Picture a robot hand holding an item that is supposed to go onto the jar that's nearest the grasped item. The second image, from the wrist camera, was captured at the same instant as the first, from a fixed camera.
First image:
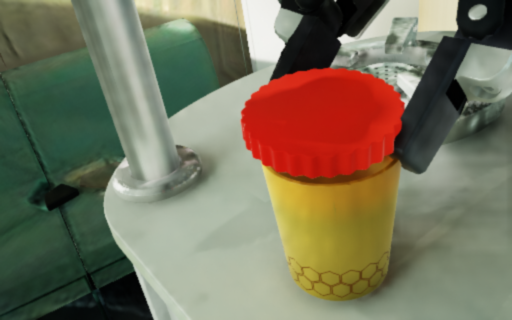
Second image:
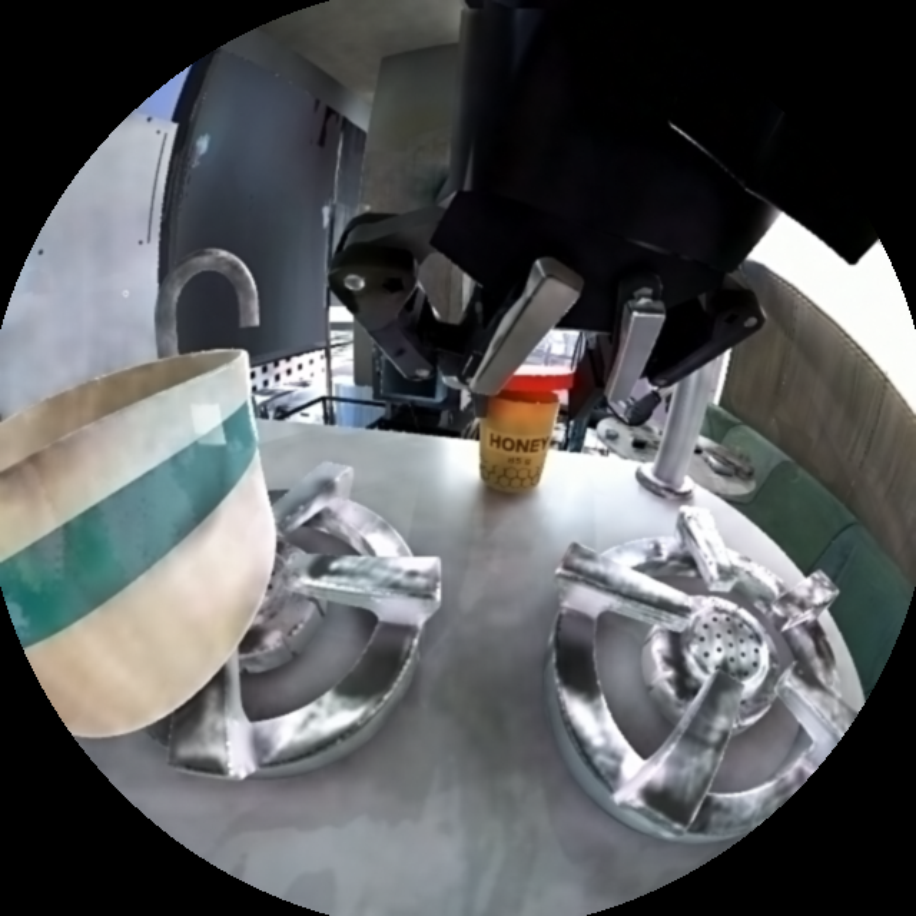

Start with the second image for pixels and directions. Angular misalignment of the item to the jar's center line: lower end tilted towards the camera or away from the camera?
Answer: towards
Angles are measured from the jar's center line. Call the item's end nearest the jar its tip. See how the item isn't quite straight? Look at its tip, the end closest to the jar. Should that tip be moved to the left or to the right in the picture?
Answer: Left
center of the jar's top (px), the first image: (329, 144)
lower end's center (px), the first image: (321, 127)
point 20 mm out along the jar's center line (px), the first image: (325, 86)
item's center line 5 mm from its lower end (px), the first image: (320, 113)
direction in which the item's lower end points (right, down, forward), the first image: [0.13, 0.78, 0.62]
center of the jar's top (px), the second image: (520, 391)
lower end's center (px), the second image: (527, 383)
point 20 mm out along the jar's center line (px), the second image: (524, 355)
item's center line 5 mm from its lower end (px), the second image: (527, 374)
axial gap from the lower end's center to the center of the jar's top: 4.9 mm
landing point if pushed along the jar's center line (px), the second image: (526, 392)
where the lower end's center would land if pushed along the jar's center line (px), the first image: (322, 140)
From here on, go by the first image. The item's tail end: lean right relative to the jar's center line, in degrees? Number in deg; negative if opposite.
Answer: 1
